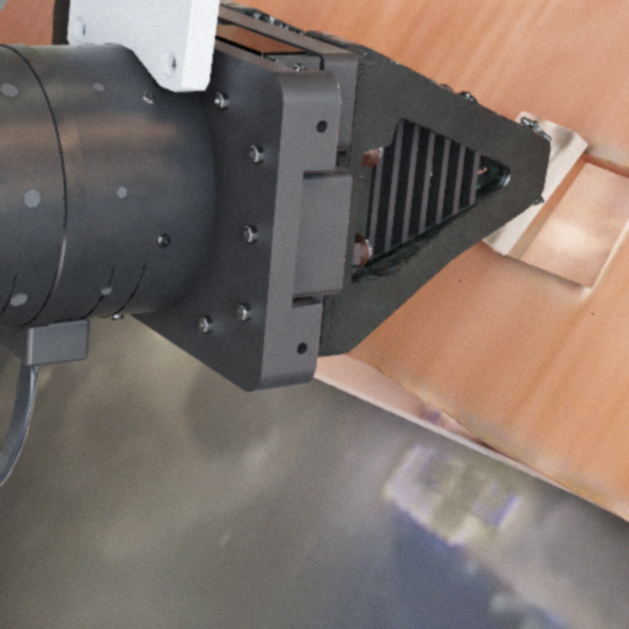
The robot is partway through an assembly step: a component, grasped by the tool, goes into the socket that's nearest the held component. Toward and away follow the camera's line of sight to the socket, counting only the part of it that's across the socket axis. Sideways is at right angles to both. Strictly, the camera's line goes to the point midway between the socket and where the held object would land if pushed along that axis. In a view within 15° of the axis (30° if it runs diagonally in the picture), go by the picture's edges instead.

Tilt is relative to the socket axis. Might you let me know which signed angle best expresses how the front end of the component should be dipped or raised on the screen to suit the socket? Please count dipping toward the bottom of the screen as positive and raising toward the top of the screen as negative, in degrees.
-2°

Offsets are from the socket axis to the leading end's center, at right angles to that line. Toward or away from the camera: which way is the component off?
Away from the camera

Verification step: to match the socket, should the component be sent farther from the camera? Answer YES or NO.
NO
